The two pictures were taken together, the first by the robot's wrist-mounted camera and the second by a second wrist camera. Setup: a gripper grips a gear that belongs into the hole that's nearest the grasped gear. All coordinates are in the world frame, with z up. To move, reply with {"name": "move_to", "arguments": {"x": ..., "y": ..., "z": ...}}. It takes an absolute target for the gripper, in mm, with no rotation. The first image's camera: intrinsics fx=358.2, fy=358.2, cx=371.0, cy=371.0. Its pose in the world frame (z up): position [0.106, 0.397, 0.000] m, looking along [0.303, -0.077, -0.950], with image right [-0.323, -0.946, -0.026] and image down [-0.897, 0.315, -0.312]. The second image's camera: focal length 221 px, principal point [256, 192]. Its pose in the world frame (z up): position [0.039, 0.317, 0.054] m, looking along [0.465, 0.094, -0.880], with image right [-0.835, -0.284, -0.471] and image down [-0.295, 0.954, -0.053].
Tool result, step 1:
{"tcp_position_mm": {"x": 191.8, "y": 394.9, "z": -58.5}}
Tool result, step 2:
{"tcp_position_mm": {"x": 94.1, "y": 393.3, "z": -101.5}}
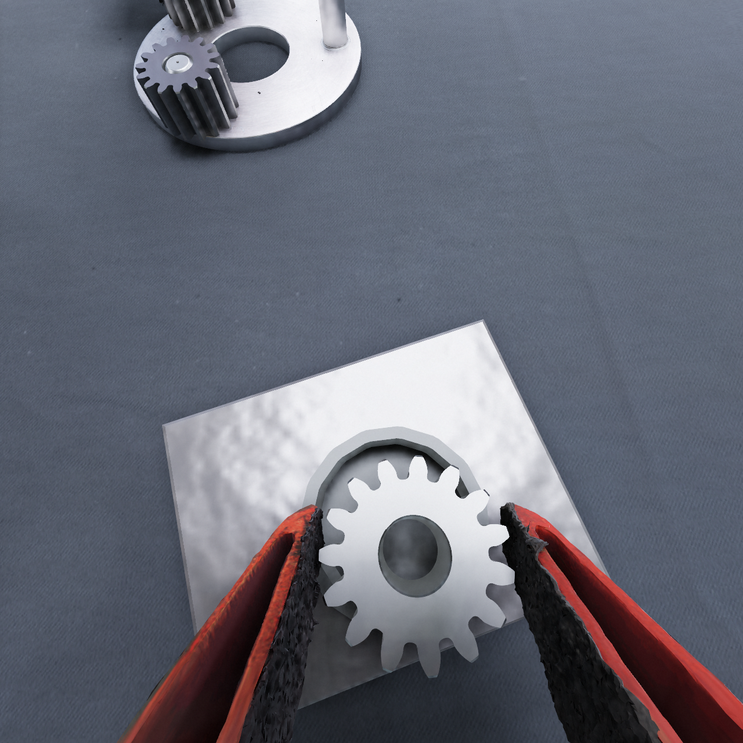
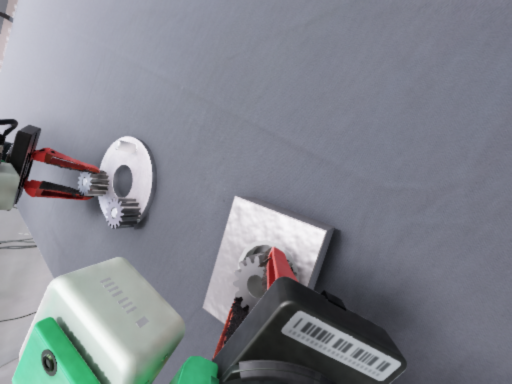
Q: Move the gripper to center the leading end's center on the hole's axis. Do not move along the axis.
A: {"name": "move_to", "arguments": {"x": 101.9, "y": 395.1, "z": -101.5}}
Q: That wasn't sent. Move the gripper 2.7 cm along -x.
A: {"name": "move_to", "arguments": {"x": 67.1, "y": 393.3, "z": -101.5}}
